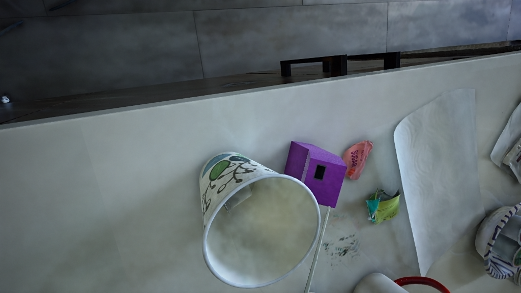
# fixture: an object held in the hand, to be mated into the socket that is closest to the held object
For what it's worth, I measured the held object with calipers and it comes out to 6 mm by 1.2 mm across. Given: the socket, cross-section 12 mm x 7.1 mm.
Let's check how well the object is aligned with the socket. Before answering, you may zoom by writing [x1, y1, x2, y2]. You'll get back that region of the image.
[260, 130, 380, 250]
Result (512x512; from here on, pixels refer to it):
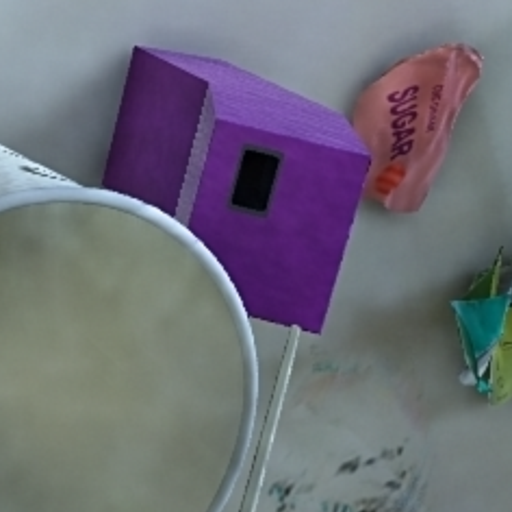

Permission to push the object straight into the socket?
No. Tilt the object's tail end 10 deg right and 5 deg farther from the camera, pivoting on its leading end. Turn it 4 deg clockwise, as seen from its tail end. Then guide it straight in.

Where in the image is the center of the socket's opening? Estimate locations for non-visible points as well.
(255, 180)

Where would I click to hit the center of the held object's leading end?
(292, 341)

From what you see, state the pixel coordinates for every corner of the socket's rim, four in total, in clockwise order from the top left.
(245, 148), (280, 157), (264, 212), (230, 203)

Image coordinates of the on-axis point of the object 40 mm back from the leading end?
(257, 474)

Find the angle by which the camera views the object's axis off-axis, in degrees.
21 deg

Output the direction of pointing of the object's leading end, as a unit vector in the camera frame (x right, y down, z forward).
[0.33, -0.14, 0.93]

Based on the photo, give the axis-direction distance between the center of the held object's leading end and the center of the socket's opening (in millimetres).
79.0 mm

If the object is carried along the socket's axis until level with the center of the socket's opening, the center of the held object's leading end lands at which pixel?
(251, 187)
